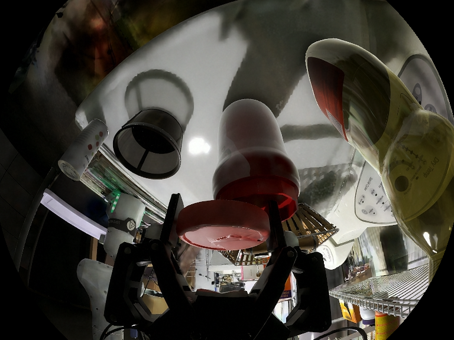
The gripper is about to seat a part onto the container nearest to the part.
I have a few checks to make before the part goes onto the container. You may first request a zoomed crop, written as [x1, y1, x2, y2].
[100, 80, 320, 300]
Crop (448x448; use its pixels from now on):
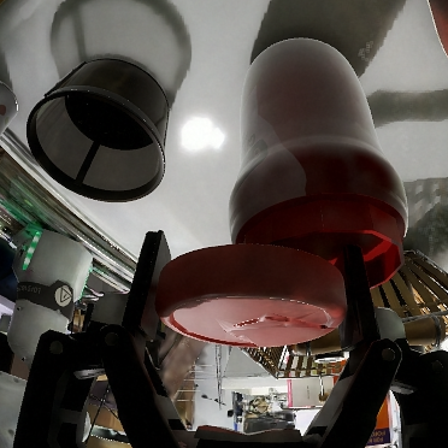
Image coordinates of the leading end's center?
[251, 290]
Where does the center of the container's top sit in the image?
[324, 273]
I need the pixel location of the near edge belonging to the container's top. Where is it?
[332, 229]
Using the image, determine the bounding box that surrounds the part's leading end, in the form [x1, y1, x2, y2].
[159, 243, 343, 319]
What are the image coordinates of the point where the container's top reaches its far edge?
[318, 302]
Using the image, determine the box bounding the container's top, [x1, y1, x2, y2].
[241, 229, 405, 302]
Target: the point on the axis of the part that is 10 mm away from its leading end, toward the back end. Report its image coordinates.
[250, 317]
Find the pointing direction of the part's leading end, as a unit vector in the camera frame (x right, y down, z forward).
[0.01, -0.74, 0.67]
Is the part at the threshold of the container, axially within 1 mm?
no
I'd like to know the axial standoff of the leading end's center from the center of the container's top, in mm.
4.0 mm
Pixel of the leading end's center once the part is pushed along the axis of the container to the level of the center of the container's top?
[251, 280]
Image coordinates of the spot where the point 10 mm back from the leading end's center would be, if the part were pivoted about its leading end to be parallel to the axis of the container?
[250, 317]
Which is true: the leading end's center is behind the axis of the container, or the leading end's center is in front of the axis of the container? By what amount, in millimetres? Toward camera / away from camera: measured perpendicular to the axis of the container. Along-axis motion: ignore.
behind, 3.1 mm
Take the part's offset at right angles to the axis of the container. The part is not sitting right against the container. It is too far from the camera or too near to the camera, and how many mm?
Too far from the camera, by 3.1 mm.
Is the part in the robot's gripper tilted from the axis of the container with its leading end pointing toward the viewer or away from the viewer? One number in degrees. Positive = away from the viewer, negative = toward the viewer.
1
